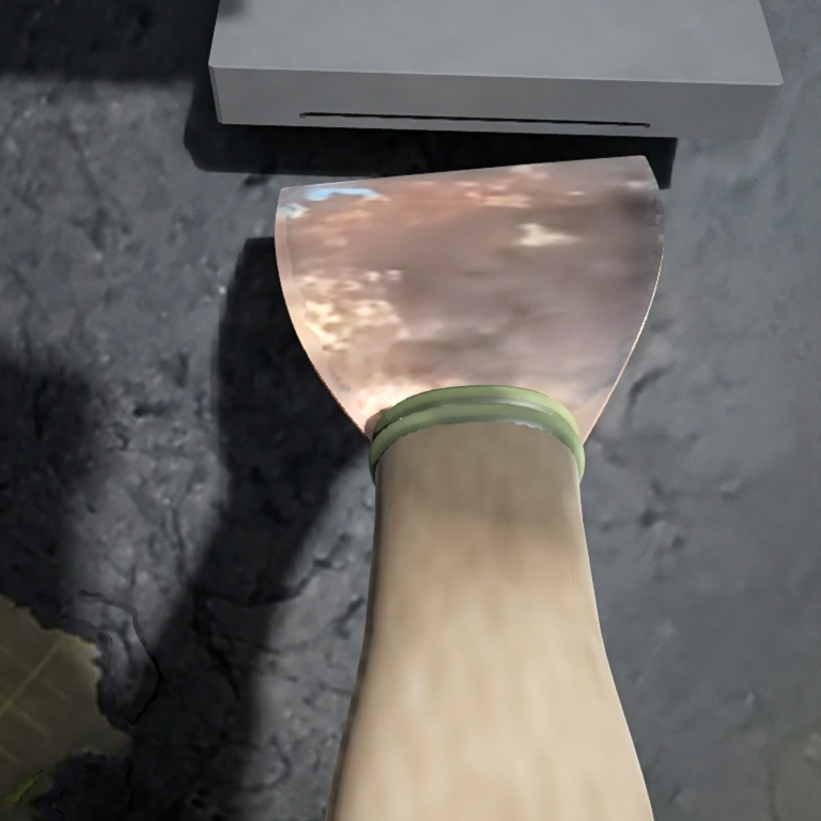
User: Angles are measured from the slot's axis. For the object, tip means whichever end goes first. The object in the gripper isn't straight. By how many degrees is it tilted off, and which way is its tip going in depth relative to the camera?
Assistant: 22°, tip away from the camera
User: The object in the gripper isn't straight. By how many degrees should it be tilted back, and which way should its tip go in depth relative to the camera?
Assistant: 22°, tip toward the camera
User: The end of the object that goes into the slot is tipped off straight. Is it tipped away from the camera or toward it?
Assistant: away
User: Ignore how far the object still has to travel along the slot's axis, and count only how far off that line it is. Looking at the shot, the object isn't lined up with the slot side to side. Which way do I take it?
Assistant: Right
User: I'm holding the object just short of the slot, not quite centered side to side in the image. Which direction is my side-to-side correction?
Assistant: Rightward.
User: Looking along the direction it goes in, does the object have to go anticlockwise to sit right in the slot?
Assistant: No
